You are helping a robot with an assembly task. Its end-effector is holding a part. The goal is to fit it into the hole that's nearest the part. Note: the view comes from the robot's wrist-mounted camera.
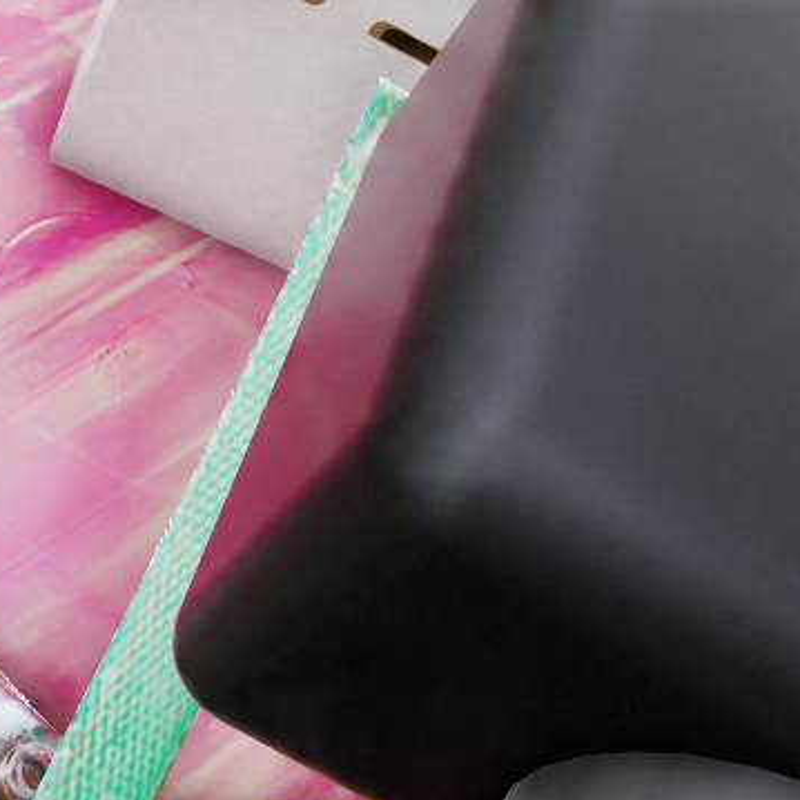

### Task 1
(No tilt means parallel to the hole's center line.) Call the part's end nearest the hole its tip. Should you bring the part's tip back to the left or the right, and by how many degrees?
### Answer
The left, 12°
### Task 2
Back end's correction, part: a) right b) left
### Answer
a
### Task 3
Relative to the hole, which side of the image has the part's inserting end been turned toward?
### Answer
Right
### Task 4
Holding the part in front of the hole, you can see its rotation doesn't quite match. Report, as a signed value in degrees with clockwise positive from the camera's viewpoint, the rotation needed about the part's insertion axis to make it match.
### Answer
+3 degrees
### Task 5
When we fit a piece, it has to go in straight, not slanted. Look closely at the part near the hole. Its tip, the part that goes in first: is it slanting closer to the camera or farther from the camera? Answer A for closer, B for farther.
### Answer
A
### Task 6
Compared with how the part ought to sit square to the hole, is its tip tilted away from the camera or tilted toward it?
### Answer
Toward it
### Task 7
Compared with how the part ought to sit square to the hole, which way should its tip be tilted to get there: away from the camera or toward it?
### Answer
Away from the camera
